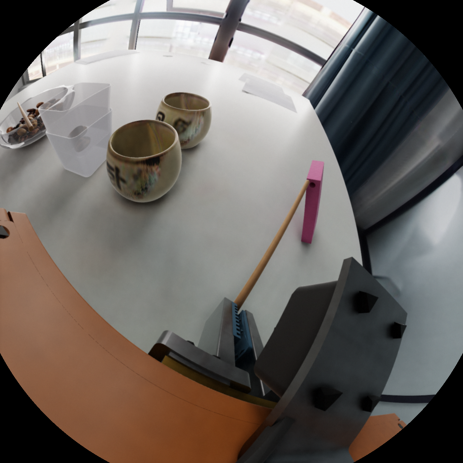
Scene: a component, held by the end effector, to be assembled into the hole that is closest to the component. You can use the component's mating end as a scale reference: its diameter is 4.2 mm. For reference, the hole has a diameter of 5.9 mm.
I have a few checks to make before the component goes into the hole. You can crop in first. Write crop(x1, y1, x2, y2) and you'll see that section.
crop(270, 130, 370, 230)
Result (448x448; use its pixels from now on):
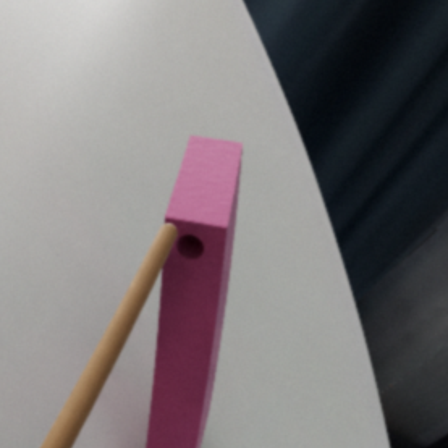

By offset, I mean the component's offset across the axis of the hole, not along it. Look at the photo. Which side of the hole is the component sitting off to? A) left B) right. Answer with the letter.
A

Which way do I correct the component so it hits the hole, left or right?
right

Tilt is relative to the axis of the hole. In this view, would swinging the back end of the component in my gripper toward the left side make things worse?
Yes

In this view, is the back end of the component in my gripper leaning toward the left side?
Yes

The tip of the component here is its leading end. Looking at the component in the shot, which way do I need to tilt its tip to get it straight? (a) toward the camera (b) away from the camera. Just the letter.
b

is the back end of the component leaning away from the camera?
yes

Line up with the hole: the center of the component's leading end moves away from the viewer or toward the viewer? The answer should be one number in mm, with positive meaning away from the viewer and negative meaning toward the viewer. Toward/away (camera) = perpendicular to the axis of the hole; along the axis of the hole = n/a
+6.1

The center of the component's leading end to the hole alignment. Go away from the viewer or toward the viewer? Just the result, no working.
Away
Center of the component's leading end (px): (171, 226)
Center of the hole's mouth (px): (190, 247)
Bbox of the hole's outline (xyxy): [176, 234, 203, 259]
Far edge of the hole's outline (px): (186, 258)
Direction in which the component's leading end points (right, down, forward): [0.54, -0.79, 0.27]
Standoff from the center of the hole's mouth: 4.6 mm
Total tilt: 17.0 deg
